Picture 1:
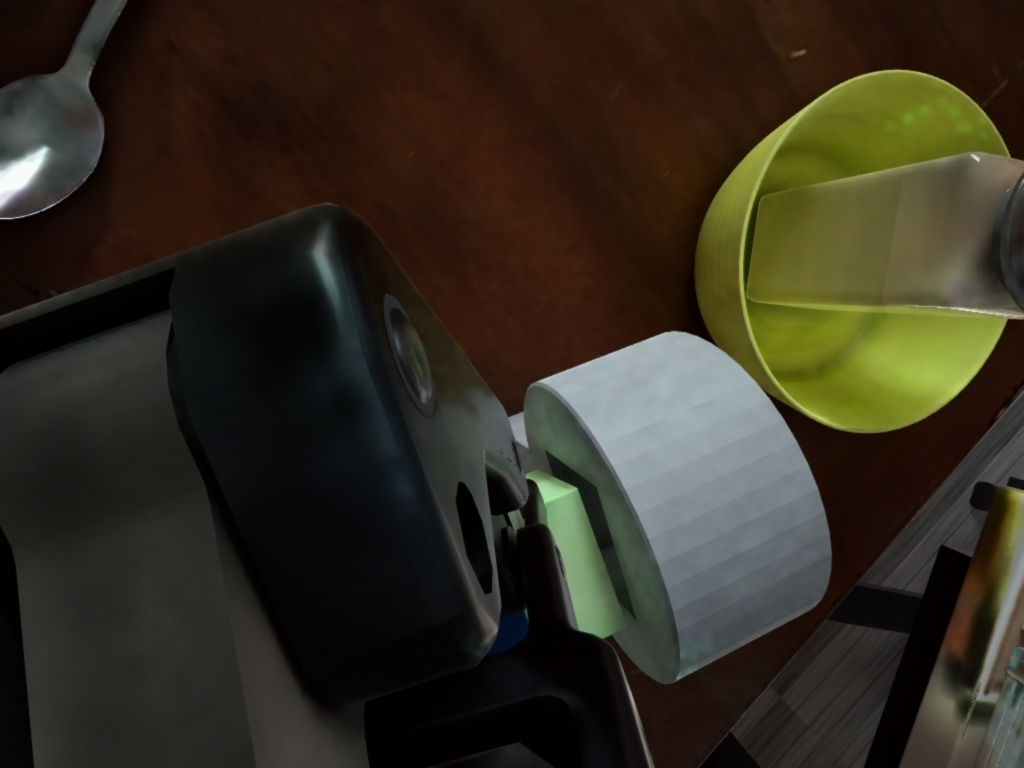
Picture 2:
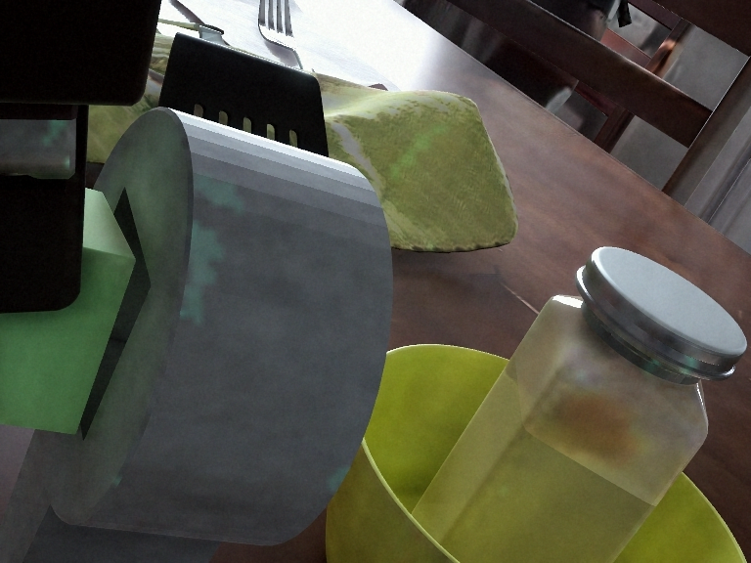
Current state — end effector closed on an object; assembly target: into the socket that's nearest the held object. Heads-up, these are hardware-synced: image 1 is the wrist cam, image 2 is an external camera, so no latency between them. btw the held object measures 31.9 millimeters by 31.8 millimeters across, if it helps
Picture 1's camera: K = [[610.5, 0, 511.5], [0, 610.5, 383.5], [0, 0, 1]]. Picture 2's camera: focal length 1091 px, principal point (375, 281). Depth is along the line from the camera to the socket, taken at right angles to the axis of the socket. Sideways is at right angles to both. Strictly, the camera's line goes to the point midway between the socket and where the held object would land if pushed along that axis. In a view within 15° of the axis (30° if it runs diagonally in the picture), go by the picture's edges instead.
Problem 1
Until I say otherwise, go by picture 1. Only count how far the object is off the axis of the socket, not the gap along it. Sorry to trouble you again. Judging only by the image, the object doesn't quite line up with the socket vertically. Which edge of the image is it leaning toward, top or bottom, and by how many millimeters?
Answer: Bottom, 2 mm
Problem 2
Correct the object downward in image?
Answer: No
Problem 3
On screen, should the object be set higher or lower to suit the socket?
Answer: higher
